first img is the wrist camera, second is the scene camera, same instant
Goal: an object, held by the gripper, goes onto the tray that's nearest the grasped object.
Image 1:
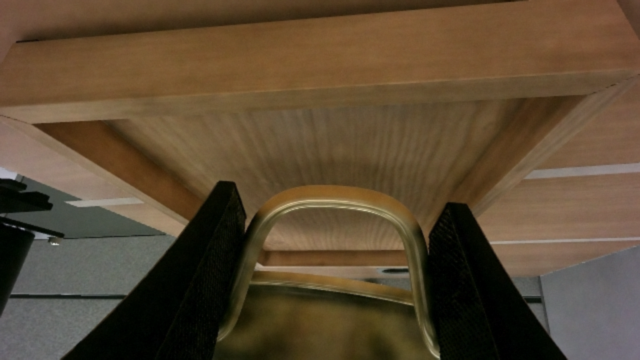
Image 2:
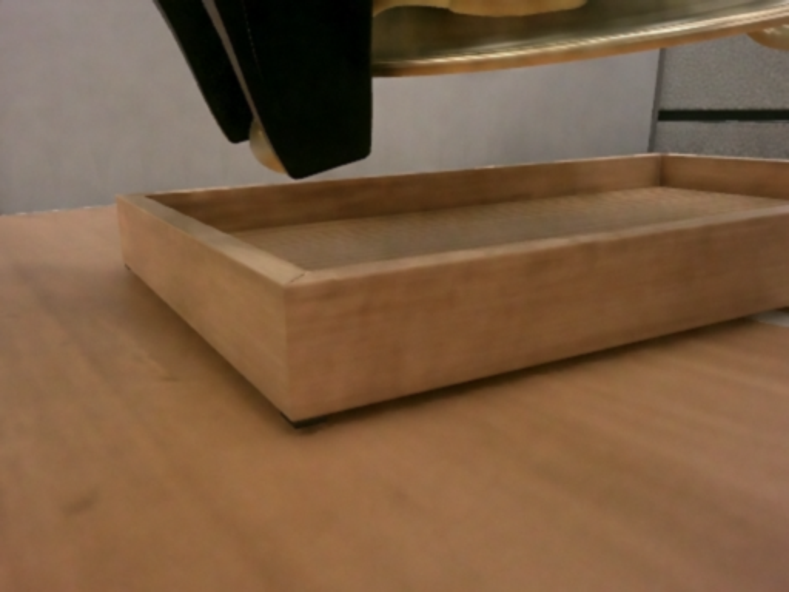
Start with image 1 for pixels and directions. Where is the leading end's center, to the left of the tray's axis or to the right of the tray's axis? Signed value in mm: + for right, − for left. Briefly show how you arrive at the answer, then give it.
Leading end at (327, 278), tray at (325, 234)
Gap along the axis ≈ 25.7 mm
Pushed straight on, it lands at (328, 234)
Its miss has a component of 2.4 px right
Scale that way ≈ 1.64 px/mm
Offset = 2.4 / 1.64 = 1.5 mm
Answer: 1.5
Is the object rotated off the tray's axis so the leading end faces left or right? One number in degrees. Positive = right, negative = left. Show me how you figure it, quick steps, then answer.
Leading end at (327, 278)
30 mm back along its center line: (322, 335)
If it were straight, that would be at (327, 336)
The difference has a component of 5.1 px left
At about 1.89 px/mm, that's 5.1 / 1.89 = 2.7 mm
Its tail end leans asin(2.7 / 30) = 5° that way, so its leading end points right
Answer: 5
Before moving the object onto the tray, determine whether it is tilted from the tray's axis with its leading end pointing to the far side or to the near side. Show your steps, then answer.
If it were straight, the object would be seen about 83° from end-on
It's seen about 73° from end-on
Its tail end leans 83 - 73 = 10° to the near side, so its leading end points to the far side
Answer: far side
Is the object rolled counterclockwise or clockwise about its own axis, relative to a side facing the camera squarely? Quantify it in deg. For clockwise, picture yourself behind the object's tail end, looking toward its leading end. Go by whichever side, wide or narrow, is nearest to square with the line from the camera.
clockwise, 2 degrees
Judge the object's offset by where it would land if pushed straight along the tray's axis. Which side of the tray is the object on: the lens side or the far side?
the far side
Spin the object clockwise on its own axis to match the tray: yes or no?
no
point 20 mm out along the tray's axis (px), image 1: (325, 267)
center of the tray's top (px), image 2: (568, 184)
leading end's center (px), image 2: (571, 103)
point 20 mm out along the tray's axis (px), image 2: (570, 122)
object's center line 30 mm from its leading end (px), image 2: (566, 5)
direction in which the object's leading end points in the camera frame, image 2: [0.14, 0.91, 0.39]
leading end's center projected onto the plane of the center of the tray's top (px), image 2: (569, 184)
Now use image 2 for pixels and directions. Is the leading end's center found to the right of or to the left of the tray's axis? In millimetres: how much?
right, 0.3 mm
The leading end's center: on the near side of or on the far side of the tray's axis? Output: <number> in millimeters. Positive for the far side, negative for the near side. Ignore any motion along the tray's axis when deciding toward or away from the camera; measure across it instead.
2.1
